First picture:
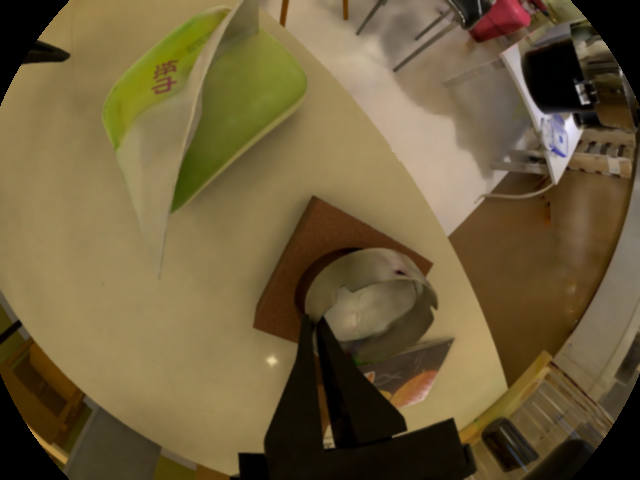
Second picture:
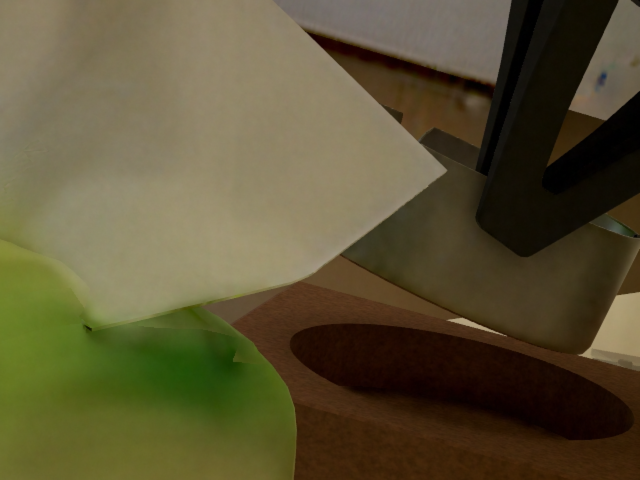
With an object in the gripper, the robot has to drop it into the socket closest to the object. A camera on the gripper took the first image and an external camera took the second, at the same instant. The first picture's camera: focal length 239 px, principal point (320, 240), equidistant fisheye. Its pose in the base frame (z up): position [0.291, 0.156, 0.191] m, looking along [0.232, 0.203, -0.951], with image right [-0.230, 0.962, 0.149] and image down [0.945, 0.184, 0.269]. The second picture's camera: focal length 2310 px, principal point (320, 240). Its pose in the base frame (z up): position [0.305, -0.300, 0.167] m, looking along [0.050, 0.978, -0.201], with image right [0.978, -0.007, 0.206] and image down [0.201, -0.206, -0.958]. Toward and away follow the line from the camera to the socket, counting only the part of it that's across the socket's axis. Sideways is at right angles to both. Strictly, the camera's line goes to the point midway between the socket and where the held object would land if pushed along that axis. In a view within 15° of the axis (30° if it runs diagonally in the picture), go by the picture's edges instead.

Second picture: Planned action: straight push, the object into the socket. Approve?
Not yet. Tilt the object's rear end 13° to the left and 5° toward the viewer, pivoting on its leading end. Move the object 13 mm to the right and 1 mm toward the viewer. Then guide it straight in.
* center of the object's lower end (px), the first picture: (364, 297)
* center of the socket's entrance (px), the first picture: (347, 298)
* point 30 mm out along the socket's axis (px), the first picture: (358, 319)
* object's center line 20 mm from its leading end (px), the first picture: (373, 318)
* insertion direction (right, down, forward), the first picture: [-0.15, -0.27, 0.95]
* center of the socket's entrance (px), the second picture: (461, 378)
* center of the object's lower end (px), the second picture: (427, 278)
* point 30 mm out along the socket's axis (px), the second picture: (490, 255)
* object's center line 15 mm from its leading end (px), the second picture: (455, 220)
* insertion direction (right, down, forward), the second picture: [-0.21, 0.96, 0.20]
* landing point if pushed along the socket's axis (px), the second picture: (408, 364)
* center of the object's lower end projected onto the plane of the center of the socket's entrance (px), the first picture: (355, 284)
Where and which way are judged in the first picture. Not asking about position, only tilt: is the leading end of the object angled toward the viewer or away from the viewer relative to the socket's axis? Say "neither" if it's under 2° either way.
toward
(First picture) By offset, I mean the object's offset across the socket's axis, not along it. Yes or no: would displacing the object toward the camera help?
No
